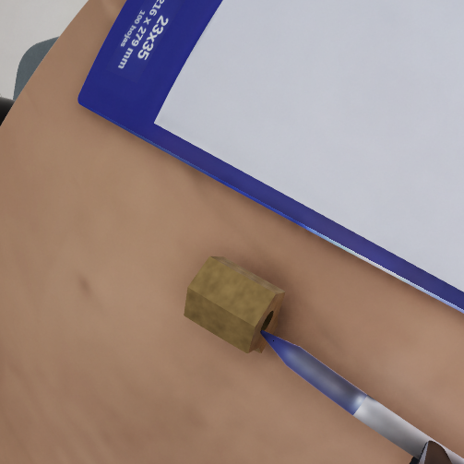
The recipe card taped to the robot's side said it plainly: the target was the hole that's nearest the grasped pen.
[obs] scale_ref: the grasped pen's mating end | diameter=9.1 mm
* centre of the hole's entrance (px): (267, 322)
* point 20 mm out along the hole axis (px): (310, 346)
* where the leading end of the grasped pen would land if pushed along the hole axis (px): (260, 330)
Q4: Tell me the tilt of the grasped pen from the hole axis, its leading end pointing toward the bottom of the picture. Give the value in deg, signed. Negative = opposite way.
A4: -9
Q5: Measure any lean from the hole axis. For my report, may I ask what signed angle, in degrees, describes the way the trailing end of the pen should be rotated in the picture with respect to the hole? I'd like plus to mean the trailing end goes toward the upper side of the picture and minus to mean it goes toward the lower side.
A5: +9°
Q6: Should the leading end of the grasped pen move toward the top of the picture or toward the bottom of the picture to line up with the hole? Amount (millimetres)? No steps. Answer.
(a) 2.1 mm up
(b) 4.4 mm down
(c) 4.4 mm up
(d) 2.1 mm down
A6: c
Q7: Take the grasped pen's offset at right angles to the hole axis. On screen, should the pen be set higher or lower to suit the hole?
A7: higher
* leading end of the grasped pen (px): (261, 331)
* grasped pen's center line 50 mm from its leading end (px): (365, 408)
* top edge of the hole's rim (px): (273, 310)
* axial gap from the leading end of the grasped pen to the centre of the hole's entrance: 0.4 mm
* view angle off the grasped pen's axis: 79°
